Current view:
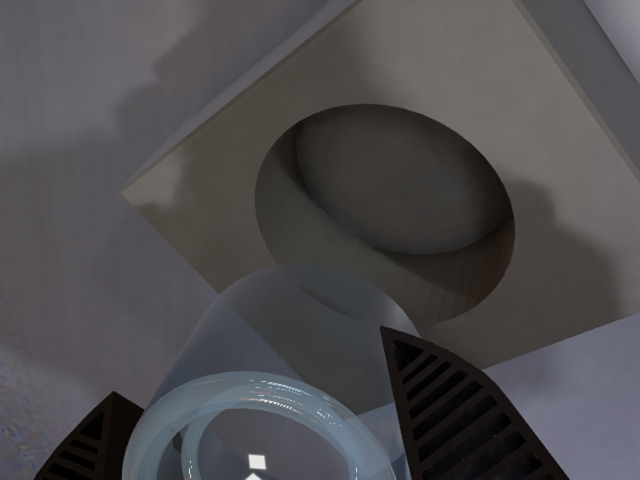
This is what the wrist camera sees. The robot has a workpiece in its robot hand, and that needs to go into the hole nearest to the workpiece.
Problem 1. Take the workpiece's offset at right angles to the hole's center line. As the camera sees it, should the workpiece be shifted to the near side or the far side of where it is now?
the near side
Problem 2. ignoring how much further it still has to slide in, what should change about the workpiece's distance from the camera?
make it closer
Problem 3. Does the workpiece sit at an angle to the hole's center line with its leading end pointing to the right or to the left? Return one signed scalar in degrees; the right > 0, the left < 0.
-1
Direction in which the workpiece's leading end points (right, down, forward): [0.17, -0.28, 0.95]
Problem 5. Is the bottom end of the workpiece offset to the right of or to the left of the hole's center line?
Left
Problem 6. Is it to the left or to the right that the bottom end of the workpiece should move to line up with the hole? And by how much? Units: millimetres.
1.1 mm right
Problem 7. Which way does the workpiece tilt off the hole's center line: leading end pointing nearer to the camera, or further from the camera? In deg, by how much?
21° further
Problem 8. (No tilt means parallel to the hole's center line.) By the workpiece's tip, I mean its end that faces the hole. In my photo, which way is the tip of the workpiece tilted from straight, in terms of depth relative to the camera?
Away from the camera
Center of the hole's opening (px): [378, 226]
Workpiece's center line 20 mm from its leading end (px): [287, 430]
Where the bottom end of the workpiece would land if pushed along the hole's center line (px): [329, 327]
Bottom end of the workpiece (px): [307, 379]
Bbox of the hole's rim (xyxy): [254, 104, 514, 327]
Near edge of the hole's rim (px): [425, 115]
